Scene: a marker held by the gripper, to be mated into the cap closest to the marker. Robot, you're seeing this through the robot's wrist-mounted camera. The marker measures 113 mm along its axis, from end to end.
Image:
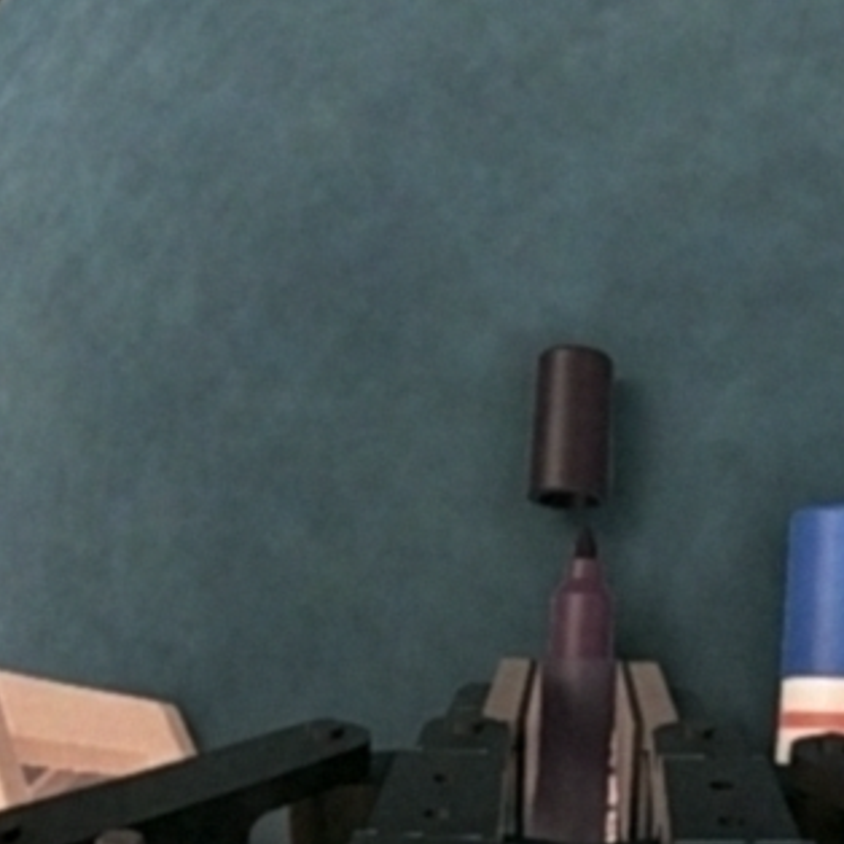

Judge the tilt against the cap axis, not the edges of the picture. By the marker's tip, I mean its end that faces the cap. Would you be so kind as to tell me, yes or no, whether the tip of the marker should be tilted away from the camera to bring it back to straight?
Yes
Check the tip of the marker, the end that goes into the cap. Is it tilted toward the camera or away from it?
Toward the camera
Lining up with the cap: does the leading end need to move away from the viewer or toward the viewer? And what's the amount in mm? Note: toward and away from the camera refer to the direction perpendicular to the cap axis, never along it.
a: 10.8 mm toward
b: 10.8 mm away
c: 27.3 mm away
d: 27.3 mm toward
b
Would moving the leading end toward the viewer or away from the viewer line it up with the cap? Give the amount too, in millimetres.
Away, 10.8 mm
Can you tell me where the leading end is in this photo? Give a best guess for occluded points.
(586, 528)
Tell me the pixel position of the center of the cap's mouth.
(568, 500)
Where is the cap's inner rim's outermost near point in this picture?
(568, 492)
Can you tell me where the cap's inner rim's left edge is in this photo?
(537, 499)
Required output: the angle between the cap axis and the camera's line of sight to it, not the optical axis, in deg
74°
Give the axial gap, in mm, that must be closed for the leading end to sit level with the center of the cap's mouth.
8.4 mm
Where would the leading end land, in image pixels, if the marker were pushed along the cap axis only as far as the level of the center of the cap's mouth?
(588, 486)
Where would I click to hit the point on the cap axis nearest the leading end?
(566, 540)
